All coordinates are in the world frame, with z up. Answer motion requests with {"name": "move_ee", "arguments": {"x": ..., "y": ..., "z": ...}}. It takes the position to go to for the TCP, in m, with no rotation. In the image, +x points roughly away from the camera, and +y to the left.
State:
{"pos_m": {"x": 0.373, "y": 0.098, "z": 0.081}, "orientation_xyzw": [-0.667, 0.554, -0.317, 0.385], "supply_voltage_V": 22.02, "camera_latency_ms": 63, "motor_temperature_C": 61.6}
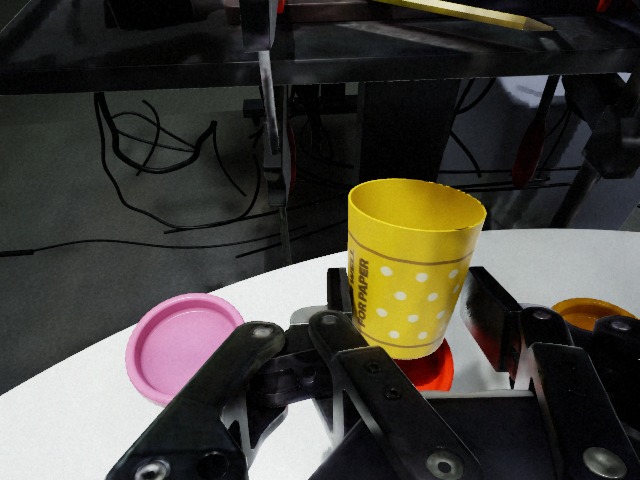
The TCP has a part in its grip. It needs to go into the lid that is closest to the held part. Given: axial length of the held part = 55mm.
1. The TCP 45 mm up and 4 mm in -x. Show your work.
Now at {"x": 0.373, "y": 0.098, "z": 0.081}
Move by {"x": -0.004, "y": 0.000, "z": 0.045}
x: 0.373 - 0.004 = 0.369
y: 0.098 + 0.000 = 0.098
z: 0.081 + 0.045 = 0.126
So: {"name": "move_ee", "arguments": {"x": 0.369, "y": 0.098, "z": 0.126}}
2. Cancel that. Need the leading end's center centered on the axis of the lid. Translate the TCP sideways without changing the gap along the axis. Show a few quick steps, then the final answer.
Now at {"x": 0.373, "y": 0.098, "z": 0.081}
Move by {"x": -0.007, "y": 0.000, "z": 0.000}
x: 0.373 - 0.007 = 0.366
y: 0.098 + 0.000 = 0.098
z: 0.081 + 0.000 = 0.081
So: {"name": "move_ee", "arguments": {"x": 0.366, "y": 0.098, "z": 0.081}}
